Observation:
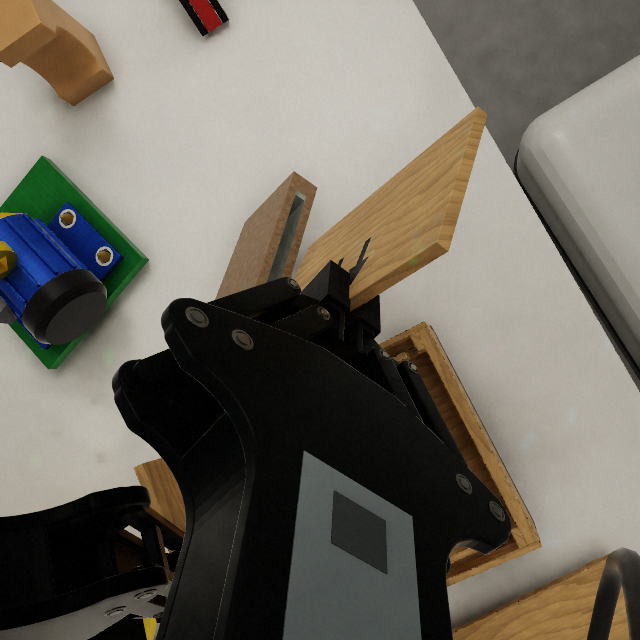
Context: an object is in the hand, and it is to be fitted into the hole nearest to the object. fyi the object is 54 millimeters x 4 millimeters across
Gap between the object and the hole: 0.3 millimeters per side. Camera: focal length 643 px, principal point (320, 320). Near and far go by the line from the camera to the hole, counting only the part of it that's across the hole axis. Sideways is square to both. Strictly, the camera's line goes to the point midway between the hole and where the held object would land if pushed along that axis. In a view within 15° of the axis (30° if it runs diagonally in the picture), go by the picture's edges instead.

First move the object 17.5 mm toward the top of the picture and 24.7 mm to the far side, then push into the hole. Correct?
No. Tilt the object's back end 5.8° to the far side, pivoting on its leading end. Twist it 4.9° counterclockwise, as seen from its back end. Then make that move, and guide it straight in.
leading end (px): (289, 301)
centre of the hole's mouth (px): (285, 243)
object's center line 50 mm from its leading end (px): (371, 240)
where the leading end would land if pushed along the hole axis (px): (280, 308)
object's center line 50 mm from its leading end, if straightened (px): (377, 231)
